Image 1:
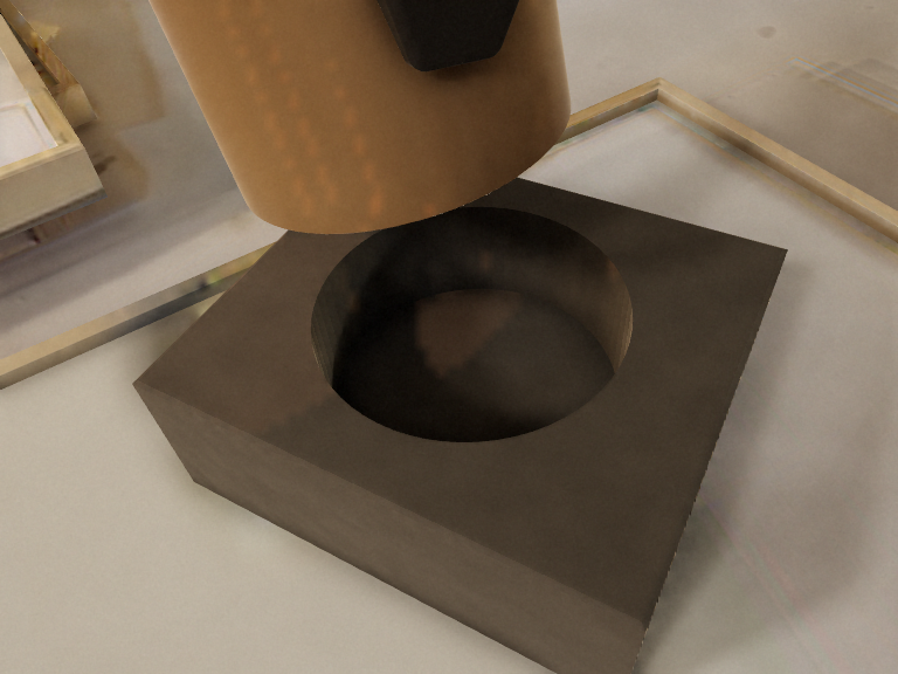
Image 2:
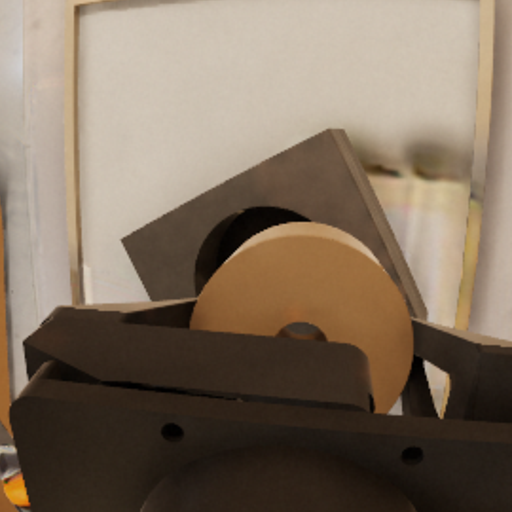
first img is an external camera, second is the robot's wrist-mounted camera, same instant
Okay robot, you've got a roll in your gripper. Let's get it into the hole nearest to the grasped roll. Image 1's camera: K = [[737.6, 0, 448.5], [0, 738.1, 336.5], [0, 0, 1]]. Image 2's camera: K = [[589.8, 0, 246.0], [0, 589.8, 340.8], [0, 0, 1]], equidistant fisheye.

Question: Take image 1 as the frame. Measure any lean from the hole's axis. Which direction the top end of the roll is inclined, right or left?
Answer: It is inclined to the left.
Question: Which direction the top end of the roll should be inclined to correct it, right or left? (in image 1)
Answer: It should be inclined to the right.
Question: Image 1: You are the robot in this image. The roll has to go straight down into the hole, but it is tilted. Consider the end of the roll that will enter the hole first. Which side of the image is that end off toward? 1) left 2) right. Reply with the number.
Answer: 2
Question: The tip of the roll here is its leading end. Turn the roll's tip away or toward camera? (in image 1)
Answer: away
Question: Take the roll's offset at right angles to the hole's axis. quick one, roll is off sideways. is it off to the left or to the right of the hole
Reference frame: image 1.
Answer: to the left
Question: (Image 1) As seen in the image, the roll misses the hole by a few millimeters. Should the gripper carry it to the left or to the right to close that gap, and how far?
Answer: To the right, 10.1 mm
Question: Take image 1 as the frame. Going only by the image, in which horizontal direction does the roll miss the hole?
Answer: Leftward
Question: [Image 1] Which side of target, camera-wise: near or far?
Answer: Far.
